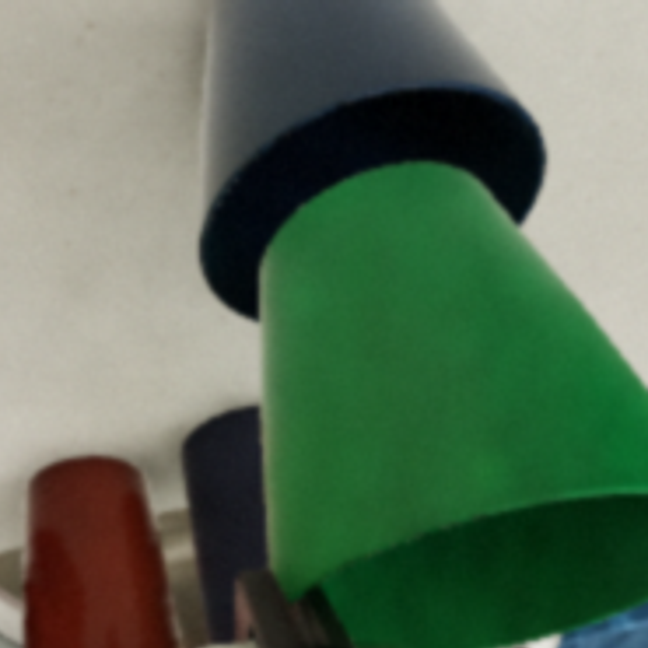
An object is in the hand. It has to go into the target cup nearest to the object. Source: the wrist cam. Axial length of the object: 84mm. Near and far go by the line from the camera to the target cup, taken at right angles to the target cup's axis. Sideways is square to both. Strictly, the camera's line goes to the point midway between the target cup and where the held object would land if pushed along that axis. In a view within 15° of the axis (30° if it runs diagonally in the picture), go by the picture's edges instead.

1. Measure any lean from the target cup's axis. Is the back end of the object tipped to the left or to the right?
right
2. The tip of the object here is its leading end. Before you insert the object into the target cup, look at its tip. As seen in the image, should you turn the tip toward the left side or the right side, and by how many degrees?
The right side, 2 degrees
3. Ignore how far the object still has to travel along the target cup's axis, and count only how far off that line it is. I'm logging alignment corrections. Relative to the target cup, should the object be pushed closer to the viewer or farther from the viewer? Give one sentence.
It should be pushed farther from the viewer.
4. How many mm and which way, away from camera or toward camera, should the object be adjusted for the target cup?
7.8 mm away from the camera.
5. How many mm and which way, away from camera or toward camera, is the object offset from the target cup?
7.8 mm toward the camera.
